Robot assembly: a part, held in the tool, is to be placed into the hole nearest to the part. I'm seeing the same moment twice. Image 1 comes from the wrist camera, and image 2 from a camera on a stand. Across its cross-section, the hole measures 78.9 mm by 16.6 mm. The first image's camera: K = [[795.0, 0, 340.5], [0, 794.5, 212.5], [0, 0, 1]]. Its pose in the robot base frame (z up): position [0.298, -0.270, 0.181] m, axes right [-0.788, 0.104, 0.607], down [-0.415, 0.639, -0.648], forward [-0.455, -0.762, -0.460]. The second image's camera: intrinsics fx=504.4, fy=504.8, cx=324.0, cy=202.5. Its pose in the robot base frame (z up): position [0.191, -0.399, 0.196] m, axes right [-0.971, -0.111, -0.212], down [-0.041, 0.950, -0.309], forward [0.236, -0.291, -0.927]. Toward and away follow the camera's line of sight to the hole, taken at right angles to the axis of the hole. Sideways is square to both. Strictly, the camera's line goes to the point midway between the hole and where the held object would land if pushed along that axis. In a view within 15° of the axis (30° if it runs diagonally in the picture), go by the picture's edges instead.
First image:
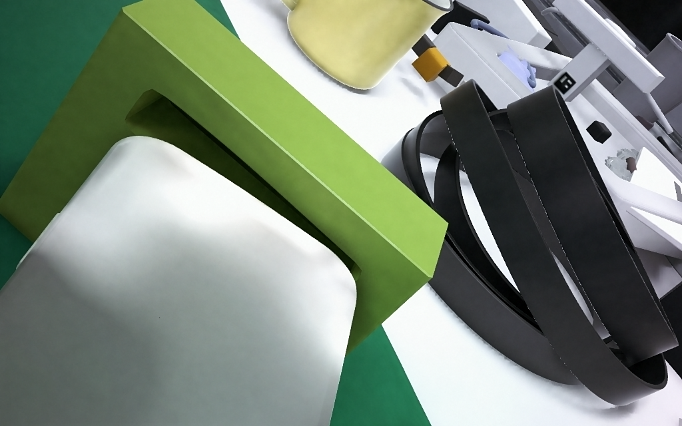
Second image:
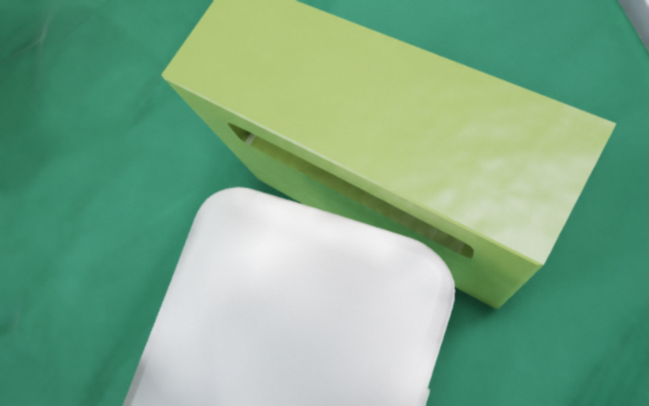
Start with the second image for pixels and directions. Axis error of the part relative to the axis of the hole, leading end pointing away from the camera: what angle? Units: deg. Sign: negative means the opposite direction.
-2
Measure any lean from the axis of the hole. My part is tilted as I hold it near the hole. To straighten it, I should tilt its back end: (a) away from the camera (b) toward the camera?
b
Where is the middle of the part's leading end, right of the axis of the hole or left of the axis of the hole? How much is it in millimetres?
right, 1.2 mm
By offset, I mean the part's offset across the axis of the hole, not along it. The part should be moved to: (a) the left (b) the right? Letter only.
a
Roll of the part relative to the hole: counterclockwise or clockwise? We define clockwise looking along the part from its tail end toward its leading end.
counterclockwise
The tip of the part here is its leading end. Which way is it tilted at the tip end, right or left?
left
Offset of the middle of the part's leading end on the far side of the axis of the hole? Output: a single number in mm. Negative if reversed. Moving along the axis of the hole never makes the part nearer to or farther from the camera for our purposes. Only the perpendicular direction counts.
-3.2
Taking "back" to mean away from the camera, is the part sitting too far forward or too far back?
too far forward
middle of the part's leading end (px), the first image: (244, 207)
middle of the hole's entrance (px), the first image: (244, 196)
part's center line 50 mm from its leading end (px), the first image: (188, 337)
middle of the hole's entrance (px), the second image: (341, 186)
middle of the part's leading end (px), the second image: (330, 214)
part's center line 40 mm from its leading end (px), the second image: (279, 359)
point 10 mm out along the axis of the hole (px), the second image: (323, 216)
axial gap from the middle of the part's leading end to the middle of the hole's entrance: 8.8 mm
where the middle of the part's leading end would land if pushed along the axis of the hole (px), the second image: (346, 186)
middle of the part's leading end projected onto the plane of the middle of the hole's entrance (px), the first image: (256, 195)
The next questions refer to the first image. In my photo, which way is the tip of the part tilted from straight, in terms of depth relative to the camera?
Toward the camera
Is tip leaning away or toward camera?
toward
